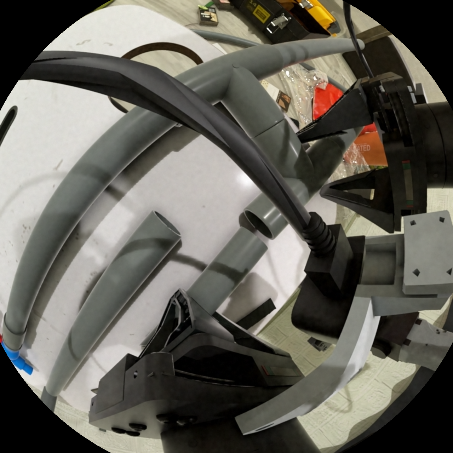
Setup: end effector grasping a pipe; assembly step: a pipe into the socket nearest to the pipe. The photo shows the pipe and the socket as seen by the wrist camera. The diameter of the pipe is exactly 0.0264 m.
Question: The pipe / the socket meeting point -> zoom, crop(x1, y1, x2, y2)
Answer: crop(160, 160, 320, 320)
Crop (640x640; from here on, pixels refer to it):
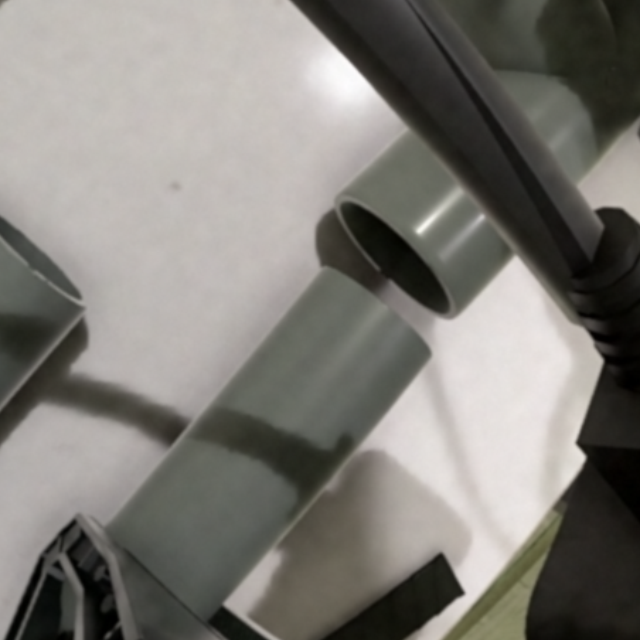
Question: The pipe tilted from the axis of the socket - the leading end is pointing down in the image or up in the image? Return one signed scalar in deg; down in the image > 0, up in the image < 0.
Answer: -7
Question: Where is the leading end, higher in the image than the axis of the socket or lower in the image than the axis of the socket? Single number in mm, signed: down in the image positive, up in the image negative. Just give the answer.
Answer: 4.9
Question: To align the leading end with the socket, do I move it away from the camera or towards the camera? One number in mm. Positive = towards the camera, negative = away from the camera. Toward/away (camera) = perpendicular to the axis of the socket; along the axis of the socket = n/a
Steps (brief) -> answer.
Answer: Leading end at x=377, y=311, socket at x=394, y=258
Gap along the axis ≈ 9.1 mm
Pushed straight in, it lands at x=411, y=278
Its miss has a component of 2.3 px away from the camera
Scale that way ≈ 1.33 px/mm
Offset = 2.3 / 1.33 = 1.7 mm
Answer: 1.7
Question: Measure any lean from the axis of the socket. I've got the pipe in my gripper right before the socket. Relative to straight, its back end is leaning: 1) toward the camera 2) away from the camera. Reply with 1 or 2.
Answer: 2
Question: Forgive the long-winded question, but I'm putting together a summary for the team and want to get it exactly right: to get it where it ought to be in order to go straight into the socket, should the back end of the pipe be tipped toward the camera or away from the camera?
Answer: Toward
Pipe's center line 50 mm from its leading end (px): x=203, y=519
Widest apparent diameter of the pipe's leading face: 143 px
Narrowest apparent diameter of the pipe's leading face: 21 px
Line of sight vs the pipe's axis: 82°
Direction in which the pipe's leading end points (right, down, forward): [0.64, -0.76, 0.10]
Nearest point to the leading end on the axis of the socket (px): x=360, y=291
